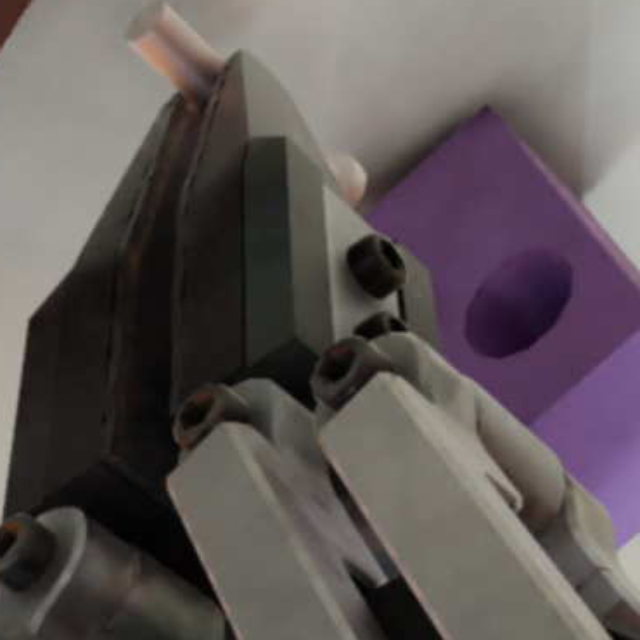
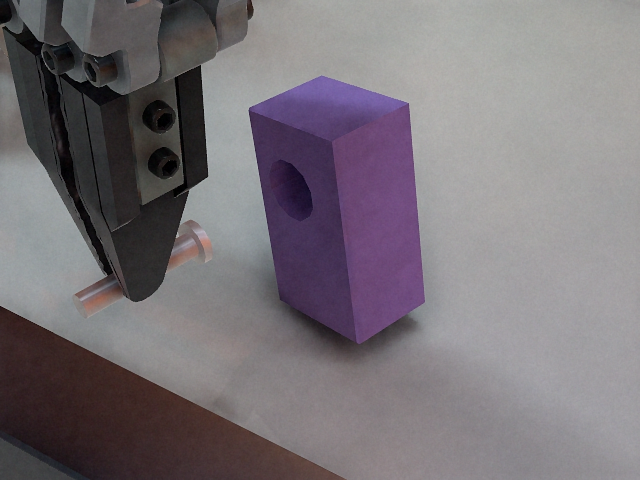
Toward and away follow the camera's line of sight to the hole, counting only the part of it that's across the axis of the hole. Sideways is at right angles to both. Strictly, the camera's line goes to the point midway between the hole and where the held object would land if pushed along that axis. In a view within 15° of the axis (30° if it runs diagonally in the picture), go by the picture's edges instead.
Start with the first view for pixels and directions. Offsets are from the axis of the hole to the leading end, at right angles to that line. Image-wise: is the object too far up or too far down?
Too far down
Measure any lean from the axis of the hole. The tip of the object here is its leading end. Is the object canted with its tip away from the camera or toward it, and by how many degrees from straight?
Tip toward the camera, 3°
